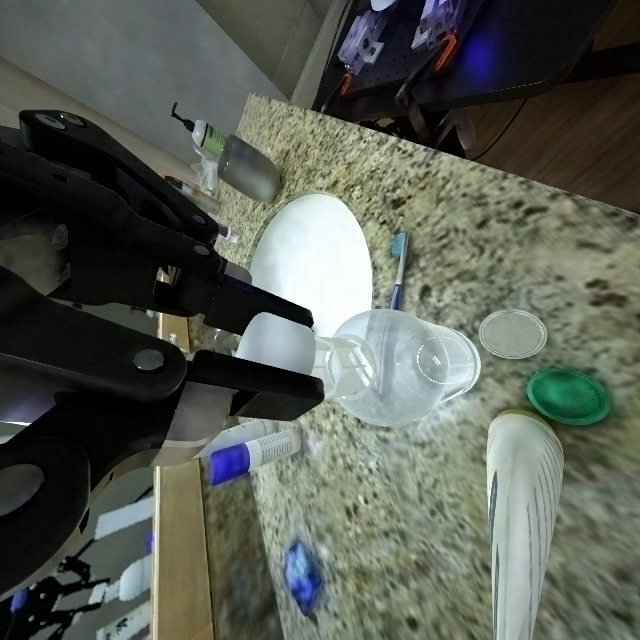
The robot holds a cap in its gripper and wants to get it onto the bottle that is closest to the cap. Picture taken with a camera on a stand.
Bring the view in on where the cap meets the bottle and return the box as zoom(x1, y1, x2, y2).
zoom(230, 300, 370, 440)
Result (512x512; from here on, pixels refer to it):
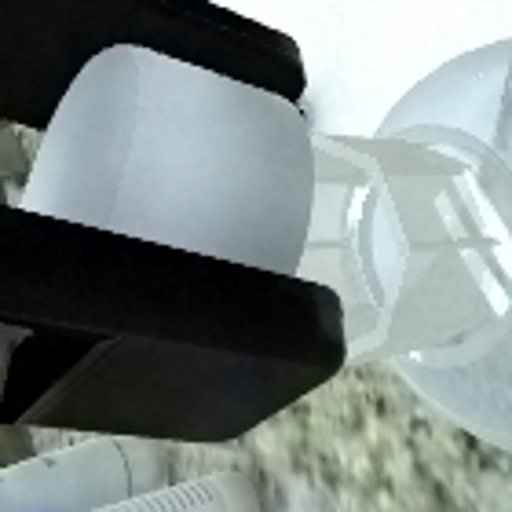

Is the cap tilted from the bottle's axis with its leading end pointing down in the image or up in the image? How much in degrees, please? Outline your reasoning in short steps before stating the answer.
Leading end at x=235, y=225
10 mm back along its center line: x=149, y=202
If it were straight, that would be at x=153, y=226
The difference has a component of 24.6 px up in the image
At about 10.34 px/mm, that's 24.6 / 10.34 = 2.4 mm
Its tail end leans asin(2.4 / 10) = 14° that way, so its leading end points down in the image
Answer: 14 deg down

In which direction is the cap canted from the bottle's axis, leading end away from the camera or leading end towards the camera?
Towards

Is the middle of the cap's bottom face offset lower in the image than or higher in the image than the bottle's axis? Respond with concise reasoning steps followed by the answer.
Leading end at x=235, y=225, bottle at x=317, y=248
Gap along the axis ≈ 4.3 mm
Pushed straight on, it lands at x=265, y=224
Its miss has a component of 25.5 px up in the image
Scale that way ≈ 9.63 px/mm
Offset = 25.5 / 9.63 = 2.6 mm
Answer: Higher

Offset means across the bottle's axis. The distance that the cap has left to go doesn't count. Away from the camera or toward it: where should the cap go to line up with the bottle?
Toward it

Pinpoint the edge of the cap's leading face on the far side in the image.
x=176, y=232

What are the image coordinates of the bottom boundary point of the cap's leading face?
x=204, y=369

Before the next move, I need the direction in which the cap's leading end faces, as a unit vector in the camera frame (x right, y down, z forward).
[0.80, 0.33, 0.51]
